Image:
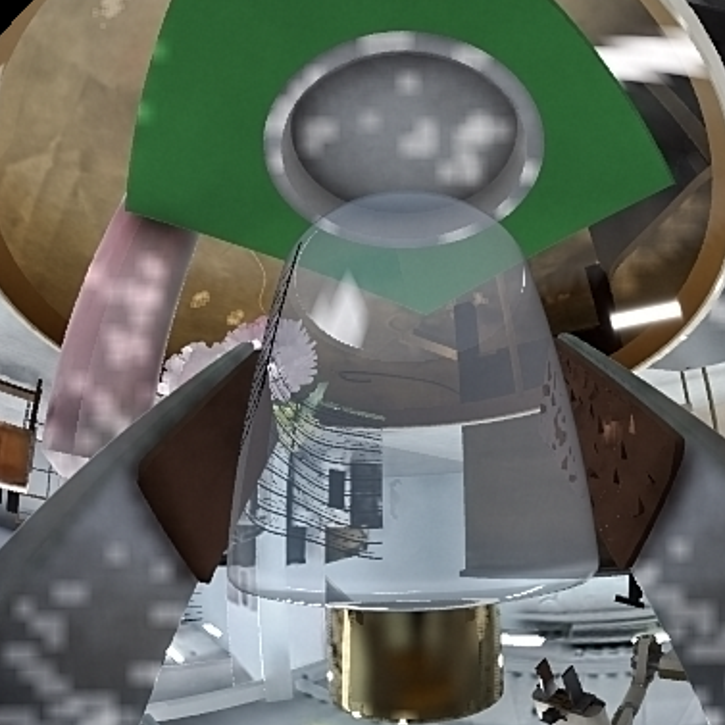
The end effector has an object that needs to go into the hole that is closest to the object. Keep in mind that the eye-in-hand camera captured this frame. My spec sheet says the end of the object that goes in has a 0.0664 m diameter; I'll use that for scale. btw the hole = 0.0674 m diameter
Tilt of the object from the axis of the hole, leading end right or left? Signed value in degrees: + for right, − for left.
-1

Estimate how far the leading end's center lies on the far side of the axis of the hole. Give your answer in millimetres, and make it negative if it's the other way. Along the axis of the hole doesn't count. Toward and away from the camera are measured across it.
20.6

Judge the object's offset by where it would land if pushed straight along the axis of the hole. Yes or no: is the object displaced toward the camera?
No

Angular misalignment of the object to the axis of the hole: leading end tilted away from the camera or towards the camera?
Away
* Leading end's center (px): [406, 292]
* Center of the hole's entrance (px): [403, 161]
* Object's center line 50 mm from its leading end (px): [410, 475]
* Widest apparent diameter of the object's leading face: 238 px
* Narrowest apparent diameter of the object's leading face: 171 px
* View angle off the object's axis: 45 degrees
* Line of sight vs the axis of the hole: 37 degrees
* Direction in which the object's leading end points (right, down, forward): [-0.03, -0.86, 0.52]
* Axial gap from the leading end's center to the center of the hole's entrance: 30.8 mm
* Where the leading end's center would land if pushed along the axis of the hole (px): [405, 212]
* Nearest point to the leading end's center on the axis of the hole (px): [403, 243]
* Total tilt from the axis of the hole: 12 degrees
